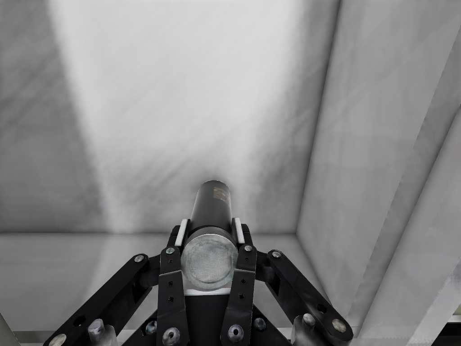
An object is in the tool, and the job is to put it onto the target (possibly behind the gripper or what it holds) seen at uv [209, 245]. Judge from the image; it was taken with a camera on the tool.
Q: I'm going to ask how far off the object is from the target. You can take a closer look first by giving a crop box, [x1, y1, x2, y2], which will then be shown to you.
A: [160, 180, 280, 300]
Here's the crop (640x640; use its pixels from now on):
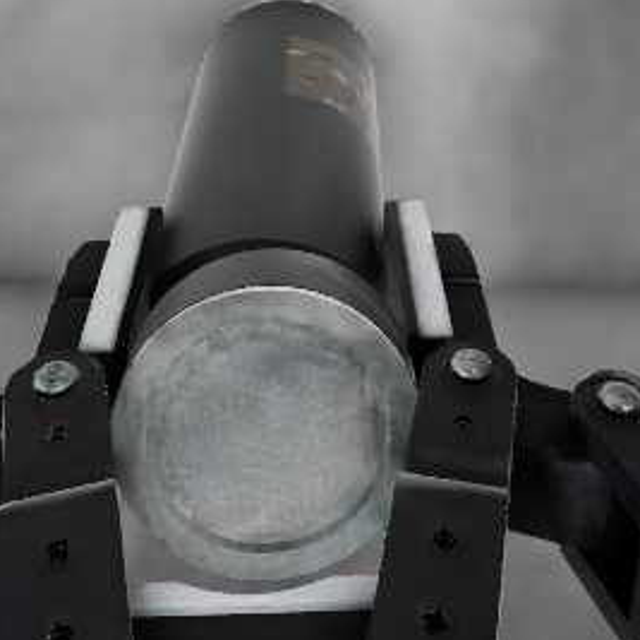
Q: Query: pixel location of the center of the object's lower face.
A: x=271, y=385
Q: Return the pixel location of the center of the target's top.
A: x=262, y=346
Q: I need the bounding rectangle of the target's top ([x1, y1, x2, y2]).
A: [132, 239, 391, 444]
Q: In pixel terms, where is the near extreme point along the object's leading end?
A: x=284, y=247
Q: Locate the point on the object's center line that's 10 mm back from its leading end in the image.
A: x=267, y=425
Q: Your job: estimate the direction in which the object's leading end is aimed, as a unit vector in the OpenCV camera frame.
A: [-0.05, -0.12, 0.99]
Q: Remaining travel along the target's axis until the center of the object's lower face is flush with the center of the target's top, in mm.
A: 12.7 mm
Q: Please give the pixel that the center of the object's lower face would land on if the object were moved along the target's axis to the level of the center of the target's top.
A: x=276, y=323
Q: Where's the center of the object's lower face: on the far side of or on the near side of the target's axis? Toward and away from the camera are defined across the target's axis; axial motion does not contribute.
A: near side
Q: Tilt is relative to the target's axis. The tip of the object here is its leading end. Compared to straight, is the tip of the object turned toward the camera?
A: No
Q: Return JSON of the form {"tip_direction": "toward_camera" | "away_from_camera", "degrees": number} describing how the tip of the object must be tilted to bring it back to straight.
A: {"tip_direction": "toward_camera", "degrees": 15}
